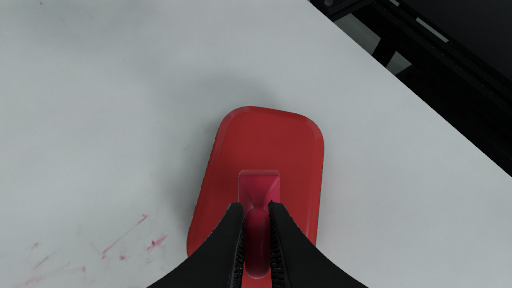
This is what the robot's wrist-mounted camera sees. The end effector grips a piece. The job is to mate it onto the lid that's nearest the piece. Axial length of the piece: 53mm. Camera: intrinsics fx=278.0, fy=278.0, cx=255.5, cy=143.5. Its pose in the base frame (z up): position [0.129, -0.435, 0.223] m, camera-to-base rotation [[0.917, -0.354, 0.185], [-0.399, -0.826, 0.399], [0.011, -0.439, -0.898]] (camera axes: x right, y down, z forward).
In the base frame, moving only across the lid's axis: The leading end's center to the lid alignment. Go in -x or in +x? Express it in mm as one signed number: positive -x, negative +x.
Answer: -10

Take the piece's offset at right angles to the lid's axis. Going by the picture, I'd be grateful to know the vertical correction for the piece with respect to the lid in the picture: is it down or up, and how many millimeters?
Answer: Up, 21 mm

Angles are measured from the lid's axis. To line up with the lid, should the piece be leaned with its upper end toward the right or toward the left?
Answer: Its upper end should be leaned toward the right.

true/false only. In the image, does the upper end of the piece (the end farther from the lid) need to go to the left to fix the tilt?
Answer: false

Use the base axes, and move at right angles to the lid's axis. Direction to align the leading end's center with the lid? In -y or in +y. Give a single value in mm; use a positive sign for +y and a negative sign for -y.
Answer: 19

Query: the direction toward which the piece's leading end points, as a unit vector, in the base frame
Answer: [0.25, 0.47, -0.85]

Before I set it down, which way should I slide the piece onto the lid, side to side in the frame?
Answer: Right

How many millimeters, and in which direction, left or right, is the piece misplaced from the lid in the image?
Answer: 1 mm, left

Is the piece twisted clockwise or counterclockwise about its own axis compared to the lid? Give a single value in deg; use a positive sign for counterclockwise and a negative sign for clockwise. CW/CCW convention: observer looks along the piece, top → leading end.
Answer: 10.5

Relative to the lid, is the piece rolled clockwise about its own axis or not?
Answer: no

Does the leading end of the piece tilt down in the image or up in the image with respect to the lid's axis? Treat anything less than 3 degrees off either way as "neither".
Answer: up

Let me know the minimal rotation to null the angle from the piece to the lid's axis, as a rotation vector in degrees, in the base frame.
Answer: [-28, 15, 0]
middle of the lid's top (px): x=260, y=184
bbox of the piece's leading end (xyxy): [240, 169, 278, 239]
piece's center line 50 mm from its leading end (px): x=257, y=245
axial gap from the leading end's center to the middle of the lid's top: 28 mm
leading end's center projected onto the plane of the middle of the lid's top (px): x=258, y=215
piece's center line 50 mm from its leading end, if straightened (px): x=262, y=175
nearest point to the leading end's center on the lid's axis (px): x=261, y=170
